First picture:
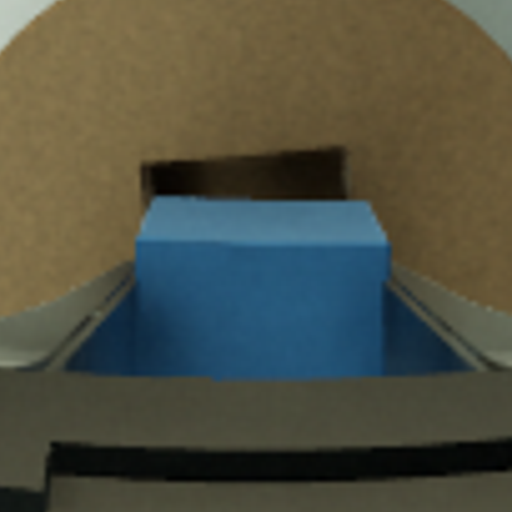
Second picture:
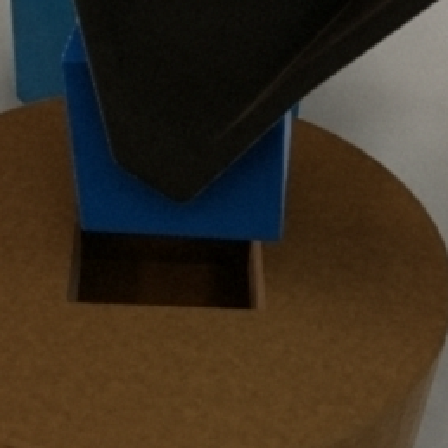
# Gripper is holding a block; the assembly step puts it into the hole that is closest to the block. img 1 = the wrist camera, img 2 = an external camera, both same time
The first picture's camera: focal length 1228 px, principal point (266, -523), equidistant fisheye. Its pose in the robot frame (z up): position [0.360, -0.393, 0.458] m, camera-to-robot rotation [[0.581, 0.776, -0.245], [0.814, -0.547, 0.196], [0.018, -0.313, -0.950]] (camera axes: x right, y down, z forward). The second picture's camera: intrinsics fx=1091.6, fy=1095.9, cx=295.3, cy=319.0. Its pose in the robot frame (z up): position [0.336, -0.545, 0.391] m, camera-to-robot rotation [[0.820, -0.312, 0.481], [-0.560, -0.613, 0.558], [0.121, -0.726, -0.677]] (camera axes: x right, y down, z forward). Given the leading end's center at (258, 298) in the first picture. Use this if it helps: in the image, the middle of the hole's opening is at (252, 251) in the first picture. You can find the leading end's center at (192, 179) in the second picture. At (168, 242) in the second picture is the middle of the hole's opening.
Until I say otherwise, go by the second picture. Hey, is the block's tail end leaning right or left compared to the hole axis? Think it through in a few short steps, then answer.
Leading end at (192, 179)
10 mm back along its center line: (190, 125)
If it were straight, that would be at (196, 125)
The difference has a component of 5.6 px left
At about 6.68 px/mm, that's 5.6 / 6.68 = 0.8 mm
Its tail end leans asin(0.8 / 10) = 5° that way, so its leading end points right
=> left
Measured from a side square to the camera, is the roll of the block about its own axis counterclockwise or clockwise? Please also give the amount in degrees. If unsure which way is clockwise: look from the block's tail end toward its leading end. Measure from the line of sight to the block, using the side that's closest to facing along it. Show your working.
Across its leading end, its midline runs from (98, 174) to (285, 184)
Square to the camera, that would run from (97, 181) to (285, 177)
So it's rolled about 8° clockwise
=> clockwise, 8°
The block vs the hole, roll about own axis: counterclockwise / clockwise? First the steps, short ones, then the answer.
Across its leading end, its midline runs from (98, 174) to (285, 184)
Matched to the hole, that would run from (97, 180) to (285, 178)
So it's rolled about 7° clockwise
=> clockwise
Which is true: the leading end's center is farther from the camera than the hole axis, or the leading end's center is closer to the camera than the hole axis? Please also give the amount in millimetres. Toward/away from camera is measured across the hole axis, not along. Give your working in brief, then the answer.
The second picture: leading end at (192, 179), hole at (168, 242)
The first picture: leading end at (258, 298), hole at (252, 251)
Let g be the gap along the axis, d the offset away from the second picture's camera, and s the offset to the right in the second picture
s ≈ 3.2 mm
In the second picture it looks 10.1 mm out along the axis: 0.77 g + 0.63 d - 0.01 s = 10.1
In the first picture it looks 0.5 mm across the axis (right is positive): 1.0 d + 0.04 s = 0.5
Solving: g = 12.9 mm, d = 0.4 mm
=> farther, 0.4 mm
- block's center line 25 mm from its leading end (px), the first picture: (260, 349)
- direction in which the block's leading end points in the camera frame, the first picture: [-0.02, 0.39, 0.92]
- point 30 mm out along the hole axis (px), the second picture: (176, 82)
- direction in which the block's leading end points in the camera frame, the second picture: [-0.04, 0.73, 0.68]
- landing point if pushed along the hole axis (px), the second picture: (187, 242)
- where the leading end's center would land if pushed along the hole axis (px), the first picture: (257, 270)
